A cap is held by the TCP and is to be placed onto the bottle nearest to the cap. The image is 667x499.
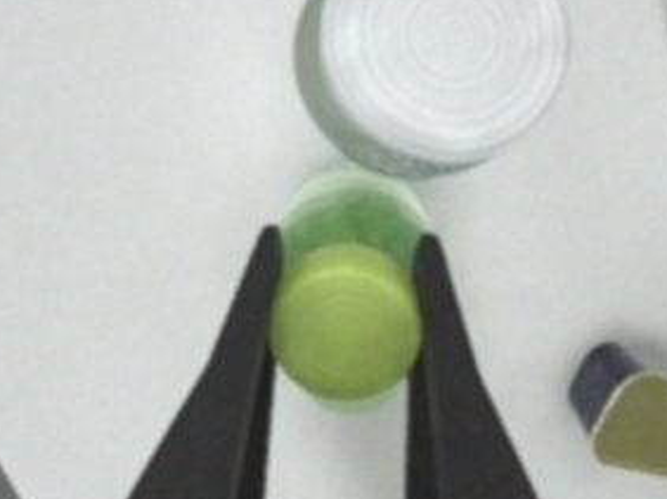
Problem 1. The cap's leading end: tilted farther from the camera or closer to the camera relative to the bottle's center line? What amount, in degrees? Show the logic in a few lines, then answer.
Leading end at [345, 313]
10 mm back along its center line: [344, 333]
If it were straight, that would be at [345, 333]
The difference has a component of 0.6 px farther from the camera
At about 4.78 px/mm, that's 0.6 / 4.78 = 0.1 mm
Its back end leans asin(0.1 / 10) = 1° that way, so its leading end points closer to the camera
Answer: 1 degree closer

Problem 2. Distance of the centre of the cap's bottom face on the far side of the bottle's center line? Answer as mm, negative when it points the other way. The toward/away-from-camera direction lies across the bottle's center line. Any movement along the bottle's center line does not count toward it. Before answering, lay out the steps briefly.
Leading end at [345, 313], bottle at [351, 368]
Gap along the axis ≈ 7.4 mm
Pushed straight on, it lands at [346, 301]
Its miss has a component of 67.2 px closer to the camera
Scale that way ≈ 4.04 px/mm
Offset = 67.2 / 4.04 = 16.6 mm
Answer: -16.6

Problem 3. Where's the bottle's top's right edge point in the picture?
[407, 368]

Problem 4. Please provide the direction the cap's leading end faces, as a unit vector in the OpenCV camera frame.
[0.03, -0.34, 0.94]
